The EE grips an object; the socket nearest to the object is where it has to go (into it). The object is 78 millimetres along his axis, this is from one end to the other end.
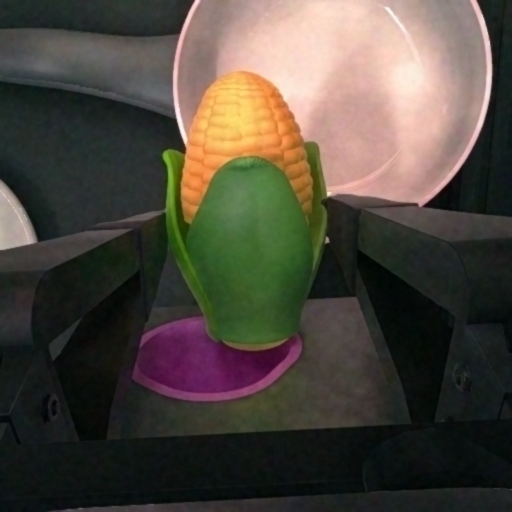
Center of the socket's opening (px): (214, 349)
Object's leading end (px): (255, 333)
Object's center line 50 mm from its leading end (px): (247, 175)
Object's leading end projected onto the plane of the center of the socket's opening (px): (255, 336)
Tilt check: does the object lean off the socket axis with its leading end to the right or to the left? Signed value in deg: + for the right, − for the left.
0
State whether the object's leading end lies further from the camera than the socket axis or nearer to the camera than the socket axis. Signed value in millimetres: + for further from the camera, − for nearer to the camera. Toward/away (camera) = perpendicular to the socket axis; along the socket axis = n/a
6.2
